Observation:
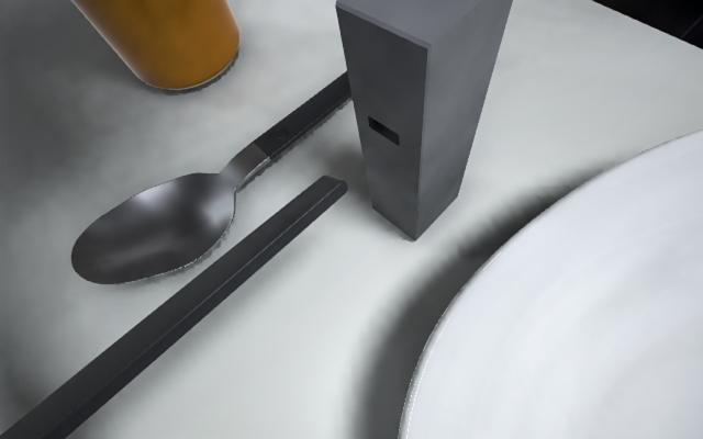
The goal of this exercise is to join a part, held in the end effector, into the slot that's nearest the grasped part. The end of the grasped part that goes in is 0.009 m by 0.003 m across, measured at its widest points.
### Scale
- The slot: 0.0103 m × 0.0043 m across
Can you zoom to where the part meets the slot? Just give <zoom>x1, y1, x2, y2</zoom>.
<zoom>230, 60, 440, 270</zoom>
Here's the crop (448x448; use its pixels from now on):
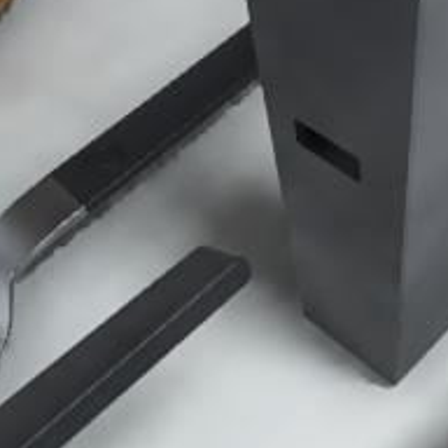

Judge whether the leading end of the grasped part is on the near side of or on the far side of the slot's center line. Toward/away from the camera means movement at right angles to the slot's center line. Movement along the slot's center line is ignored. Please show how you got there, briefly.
Leading end at (232, 255), slot at (326, 150)
Gap along the axis ≈ 18.5 mm
Pushed straight in, it lands at (350, 145)
Its miss has a component of 21.7 px to the near side
Scale that way ≈ 4.29 px/mm
Offset = 21.7 / 4.29 = 5.1 mm
So: near side

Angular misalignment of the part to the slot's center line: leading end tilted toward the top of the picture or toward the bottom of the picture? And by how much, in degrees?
down, 3°

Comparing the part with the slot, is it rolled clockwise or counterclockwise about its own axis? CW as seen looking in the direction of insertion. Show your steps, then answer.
Across its leading end, its midline runs from (226, 244) to (238, 266)
Matched to the slot, that would run from (230, 247) to (234, 263)
So it's rolled about 30° counterclockwise
So: counterclockwise

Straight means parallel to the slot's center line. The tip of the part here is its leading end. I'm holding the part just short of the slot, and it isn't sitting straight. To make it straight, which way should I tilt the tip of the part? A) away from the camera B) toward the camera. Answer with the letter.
B

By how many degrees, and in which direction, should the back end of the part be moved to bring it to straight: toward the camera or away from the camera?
2°, away from the camera

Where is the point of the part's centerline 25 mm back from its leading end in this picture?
(39, 416)

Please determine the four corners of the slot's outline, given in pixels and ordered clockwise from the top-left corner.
(293, 117), (360, 159), (360, 184), (296, 142)

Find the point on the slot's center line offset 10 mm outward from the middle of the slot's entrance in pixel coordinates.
(267, 205)

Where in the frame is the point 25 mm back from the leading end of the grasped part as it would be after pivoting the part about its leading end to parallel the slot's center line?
(49, 426)
